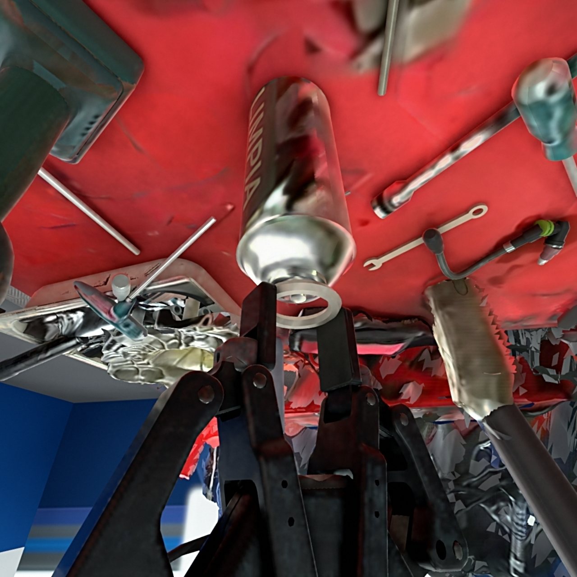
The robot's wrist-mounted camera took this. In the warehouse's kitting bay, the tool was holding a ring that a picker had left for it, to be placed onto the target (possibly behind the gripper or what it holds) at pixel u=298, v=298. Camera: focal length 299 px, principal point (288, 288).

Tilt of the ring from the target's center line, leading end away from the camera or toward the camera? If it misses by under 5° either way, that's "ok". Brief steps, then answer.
Leading end at (298, 301)
10 mm back along its center line: (299, 319)
If it were straight, that would be at (299, 320)
The difference has a component of 0.2 px toward the camera
At about 0.94 px/mm, that's 0.2 / 0.94 = 0.2 mm
Its rear end leans asin(0.2 / 10) = 1° that way, so its leading end points away from the camera
So: ok

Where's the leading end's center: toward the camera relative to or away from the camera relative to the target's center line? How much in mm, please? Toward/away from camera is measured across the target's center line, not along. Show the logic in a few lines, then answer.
Leading end at (298, 301), target at (298, 298)
Gap along the axis ≈ 3.8 mm
Pushed straight on, it lands at (298, 295)
Its miss has a component of 3.9 px toward the camera
Scale that way ≈ 1.01 px/mm
Offset = 3.9 / 1.01 = 3.9 mm
So: Toward, 3.9 mm

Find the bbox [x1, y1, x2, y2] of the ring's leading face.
[258, 278, 339, 320]

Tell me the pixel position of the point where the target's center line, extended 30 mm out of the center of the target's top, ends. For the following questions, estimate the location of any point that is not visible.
(300, 355)

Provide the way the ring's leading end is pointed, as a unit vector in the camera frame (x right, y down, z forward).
[-0.01, -0.84, 0.55]
